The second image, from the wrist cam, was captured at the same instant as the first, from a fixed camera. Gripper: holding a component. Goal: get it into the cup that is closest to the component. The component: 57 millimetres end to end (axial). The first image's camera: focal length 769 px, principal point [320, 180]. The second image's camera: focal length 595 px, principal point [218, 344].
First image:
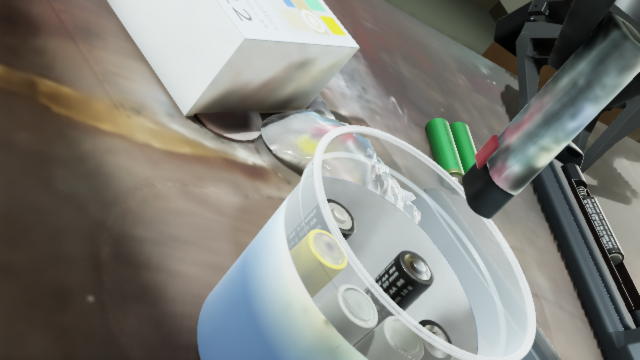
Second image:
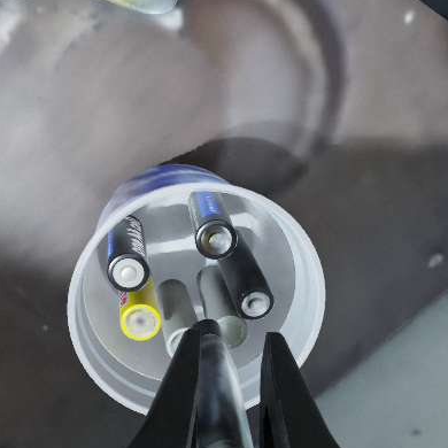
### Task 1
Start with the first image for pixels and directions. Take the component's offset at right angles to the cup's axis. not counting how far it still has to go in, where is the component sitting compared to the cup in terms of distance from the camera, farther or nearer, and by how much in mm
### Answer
nearer, 0.9 mm

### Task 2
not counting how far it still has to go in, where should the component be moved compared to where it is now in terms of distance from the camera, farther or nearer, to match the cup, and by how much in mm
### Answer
farther, 0.9 mm

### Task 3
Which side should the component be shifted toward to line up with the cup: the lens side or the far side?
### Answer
the far side

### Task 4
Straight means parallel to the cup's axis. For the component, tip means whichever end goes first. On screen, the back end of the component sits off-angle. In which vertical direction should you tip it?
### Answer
Down

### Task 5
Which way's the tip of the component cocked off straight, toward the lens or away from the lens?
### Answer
Away

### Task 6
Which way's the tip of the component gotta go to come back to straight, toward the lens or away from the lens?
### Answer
Toward

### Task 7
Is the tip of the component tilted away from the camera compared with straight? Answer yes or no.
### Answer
yes
